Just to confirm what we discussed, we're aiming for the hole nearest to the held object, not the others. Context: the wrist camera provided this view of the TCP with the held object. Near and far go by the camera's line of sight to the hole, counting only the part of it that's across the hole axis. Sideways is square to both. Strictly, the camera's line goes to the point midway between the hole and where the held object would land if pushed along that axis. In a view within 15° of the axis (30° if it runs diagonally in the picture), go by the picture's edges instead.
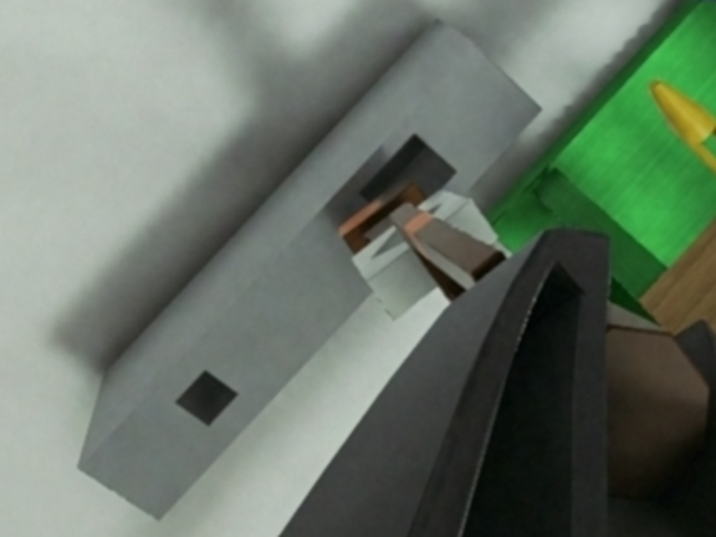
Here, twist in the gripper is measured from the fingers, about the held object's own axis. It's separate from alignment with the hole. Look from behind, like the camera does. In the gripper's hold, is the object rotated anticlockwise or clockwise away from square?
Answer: It's rotated clockwise by 13 degrees.

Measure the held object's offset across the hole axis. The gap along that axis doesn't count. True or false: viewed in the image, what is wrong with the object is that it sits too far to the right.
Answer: False

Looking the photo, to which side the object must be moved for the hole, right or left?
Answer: Right

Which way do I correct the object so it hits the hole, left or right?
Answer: right

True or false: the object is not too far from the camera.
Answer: False

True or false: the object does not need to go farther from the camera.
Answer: True

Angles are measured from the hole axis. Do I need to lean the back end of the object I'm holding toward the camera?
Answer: No.

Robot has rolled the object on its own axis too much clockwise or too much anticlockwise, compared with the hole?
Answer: clockwise

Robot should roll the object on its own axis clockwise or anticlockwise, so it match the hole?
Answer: anticlockwise

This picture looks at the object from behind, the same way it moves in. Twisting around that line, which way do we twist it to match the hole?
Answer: Counterclockwise.
